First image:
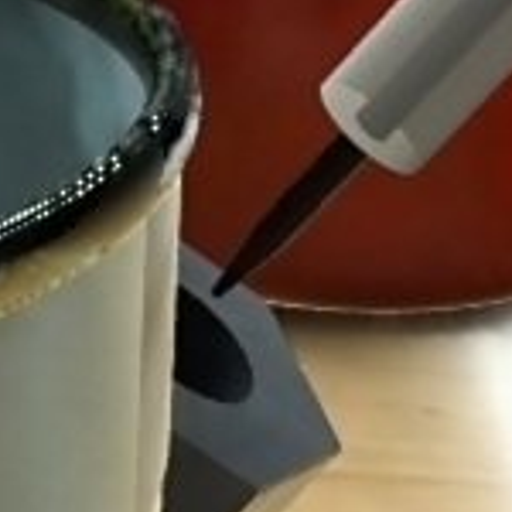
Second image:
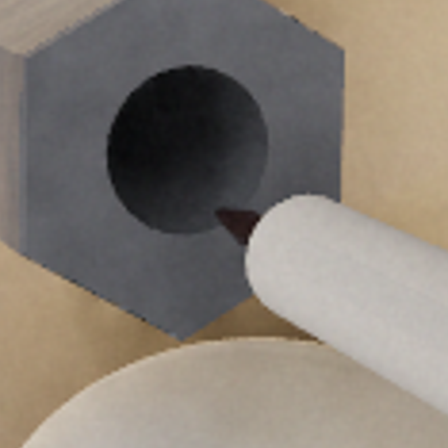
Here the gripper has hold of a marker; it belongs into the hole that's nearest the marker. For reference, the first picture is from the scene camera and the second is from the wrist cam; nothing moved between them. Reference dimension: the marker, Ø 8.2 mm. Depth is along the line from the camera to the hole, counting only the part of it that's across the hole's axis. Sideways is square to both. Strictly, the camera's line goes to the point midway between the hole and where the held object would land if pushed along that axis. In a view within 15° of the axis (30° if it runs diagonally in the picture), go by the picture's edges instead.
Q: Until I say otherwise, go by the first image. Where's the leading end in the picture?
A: [214, 294]

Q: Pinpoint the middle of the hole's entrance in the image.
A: [182, 334]

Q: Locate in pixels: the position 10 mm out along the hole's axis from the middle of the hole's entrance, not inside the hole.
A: [274, 235]

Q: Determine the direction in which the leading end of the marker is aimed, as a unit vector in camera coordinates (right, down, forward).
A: [-0.64, 0.66, 0.39]

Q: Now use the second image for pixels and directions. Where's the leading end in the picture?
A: [220, 213]

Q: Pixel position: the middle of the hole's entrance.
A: [188, 150]

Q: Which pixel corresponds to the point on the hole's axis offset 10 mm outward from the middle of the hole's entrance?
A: [236, 172]

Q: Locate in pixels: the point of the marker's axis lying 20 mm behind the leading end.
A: [329, 269]

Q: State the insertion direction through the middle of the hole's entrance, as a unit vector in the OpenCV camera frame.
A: [-0.37, -0.12, 0.92]

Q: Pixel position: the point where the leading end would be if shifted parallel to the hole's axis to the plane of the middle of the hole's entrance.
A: [194, 200]

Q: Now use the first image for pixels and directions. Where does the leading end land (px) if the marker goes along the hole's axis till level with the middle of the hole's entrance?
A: [163, 349]

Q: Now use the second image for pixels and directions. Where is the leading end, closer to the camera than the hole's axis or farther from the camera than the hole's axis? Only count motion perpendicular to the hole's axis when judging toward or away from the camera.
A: farther
